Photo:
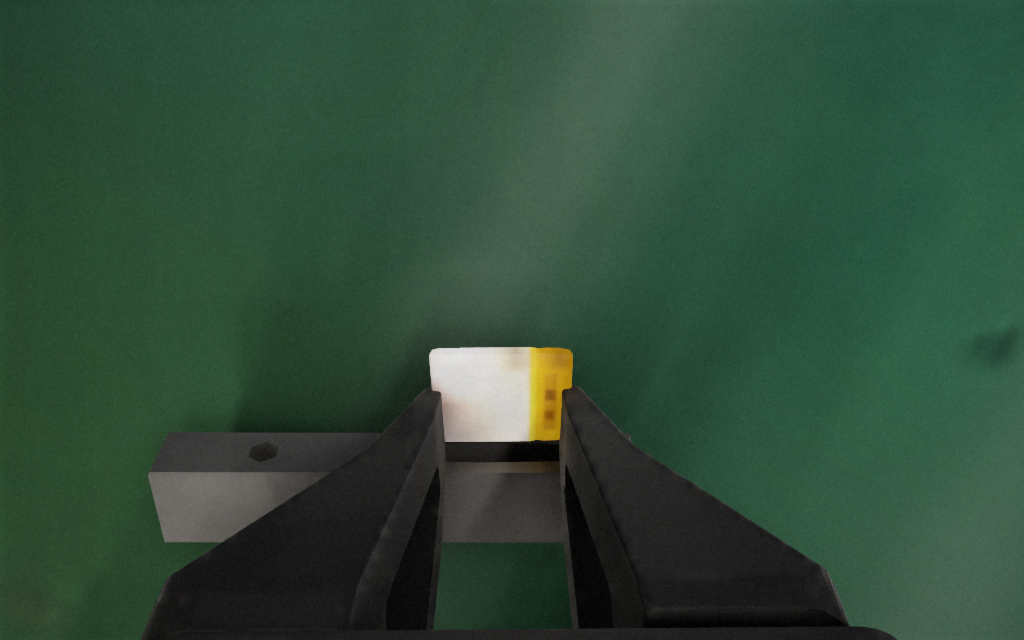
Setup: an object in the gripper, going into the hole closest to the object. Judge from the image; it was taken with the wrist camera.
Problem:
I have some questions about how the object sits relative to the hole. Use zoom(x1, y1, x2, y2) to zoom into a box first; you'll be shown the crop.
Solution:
zoom(310, 230, 610, 530)
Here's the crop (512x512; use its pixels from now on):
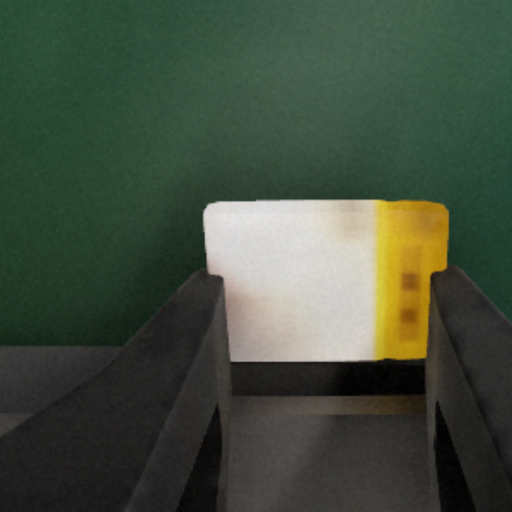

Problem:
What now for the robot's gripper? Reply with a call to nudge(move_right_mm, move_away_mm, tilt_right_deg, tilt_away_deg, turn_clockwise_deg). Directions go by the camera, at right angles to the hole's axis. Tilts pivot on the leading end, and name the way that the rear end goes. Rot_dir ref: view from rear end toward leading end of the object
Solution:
nudge(-0.4, -0.3, 1, 10, 0)

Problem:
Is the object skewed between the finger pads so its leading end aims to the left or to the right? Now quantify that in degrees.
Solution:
0°

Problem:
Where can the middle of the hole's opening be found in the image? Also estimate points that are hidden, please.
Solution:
(324, 379)

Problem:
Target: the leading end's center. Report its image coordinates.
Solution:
(328, 355)

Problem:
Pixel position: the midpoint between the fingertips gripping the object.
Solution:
(328, 315)

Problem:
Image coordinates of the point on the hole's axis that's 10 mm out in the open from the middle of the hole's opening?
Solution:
(324, 304)

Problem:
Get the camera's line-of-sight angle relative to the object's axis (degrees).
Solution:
41°

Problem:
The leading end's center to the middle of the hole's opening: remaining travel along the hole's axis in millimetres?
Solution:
3.0 mm

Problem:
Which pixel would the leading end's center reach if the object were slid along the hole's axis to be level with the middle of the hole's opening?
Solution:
(328, 378)
